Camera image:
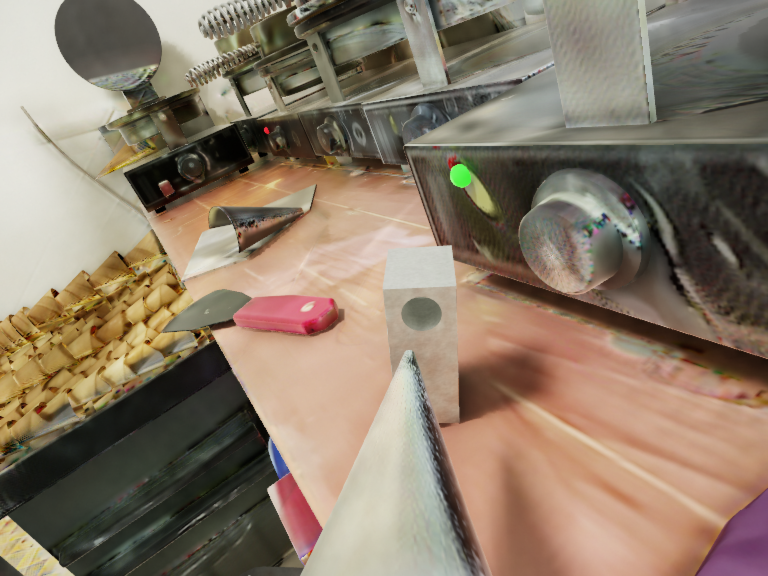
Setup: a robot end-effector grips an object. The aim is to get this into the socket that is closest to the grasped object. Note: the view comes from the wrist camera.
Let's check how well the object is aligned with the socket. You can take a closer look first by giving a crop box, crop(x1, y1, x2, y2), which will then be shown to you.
crop(300, 250, 490, 440)
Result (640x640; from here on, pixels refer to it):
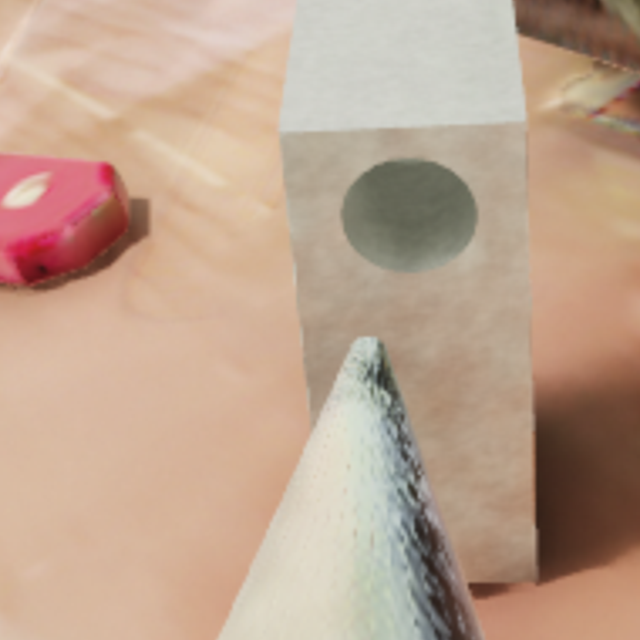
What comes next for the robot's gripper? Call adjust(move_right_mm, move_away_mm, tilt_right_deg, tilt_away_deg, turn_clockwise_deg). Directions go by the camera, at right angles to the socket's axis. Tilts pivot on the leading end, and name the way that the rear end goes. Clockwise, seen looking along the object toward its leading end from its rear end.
adjust(4.3, -4.3, 0, 1, 0)
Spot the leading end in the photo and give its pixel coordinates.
(369, 340)
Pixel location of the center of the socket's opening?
(409, 216)
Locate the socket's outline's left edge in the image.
(341, 214)
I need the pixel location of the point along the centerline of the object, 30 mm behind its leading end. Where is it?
(360, 528)
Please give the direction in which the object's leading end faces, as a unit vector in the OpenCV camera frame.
[0.07, -0.48, 0.88]
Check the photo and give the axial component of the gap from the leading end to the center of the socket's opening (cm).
1.90 cm
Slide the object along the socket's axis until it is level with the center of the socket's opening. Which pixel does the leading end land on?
(373, 245)
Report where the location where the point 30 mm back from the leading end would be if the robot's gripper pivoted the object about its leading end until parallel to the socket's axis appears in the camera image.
(361, 532)
